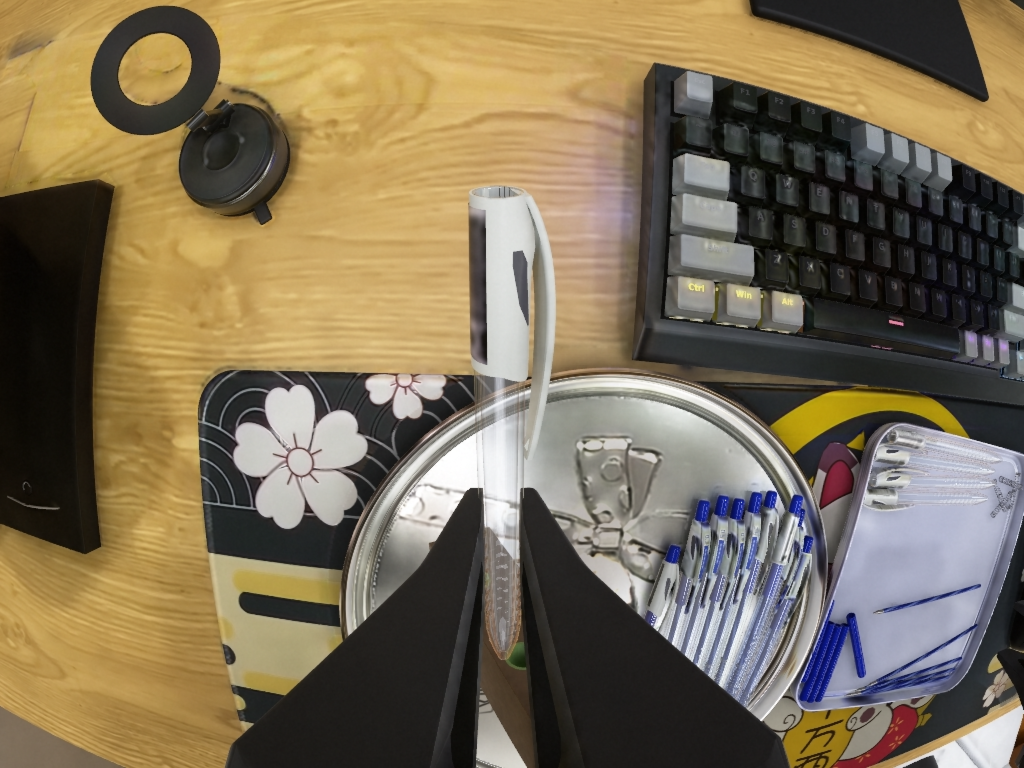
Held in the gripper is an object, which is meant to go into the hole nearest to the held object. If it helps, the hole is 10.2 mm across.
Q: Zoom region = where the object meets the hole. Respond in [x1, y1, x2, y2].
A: [390, 558, 600, 768]
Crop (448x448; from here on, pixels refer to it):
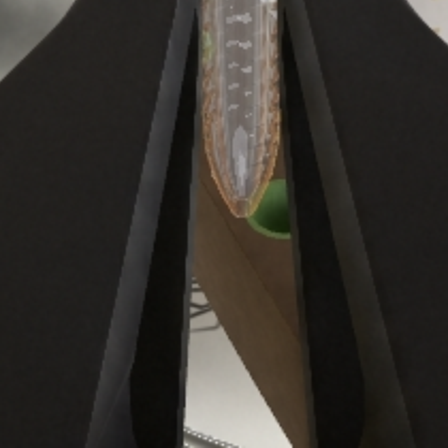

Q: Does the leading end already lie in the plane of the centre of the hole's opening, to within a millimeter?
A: no

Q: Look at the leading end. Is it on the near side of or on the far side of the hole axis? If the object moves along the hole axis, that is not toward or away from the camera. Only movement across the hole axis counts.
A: near side

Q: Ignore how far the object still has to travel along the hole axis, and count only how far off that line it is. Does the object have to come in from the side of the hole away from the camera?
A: No
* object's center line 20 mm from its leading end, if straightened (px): (239, 109)

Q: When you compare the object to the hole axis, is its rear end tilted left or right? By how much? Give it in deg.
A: 1° right
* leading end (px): (242, 207)
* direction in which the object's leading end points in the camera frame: [-0.01, 0.83, 0.56]
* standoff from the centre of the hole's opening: 12.5 mm

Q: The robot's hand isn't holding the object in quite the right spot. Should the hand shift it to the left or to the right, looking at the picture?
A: It should shift it to the right.

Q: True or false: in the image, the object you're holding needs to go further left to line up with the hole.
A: False
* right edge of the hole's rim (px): (318, 207)
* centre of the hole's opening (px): (284, 208)
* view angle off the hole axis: 39°

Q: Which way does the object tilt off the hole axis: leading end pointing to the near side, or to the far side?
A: far side

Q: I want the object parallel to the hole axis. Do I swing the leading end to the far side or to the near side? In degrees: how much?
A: 13° to the near side
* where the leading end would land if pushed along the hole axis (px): (244, 259)
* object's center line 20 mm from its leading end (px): (241, 138)
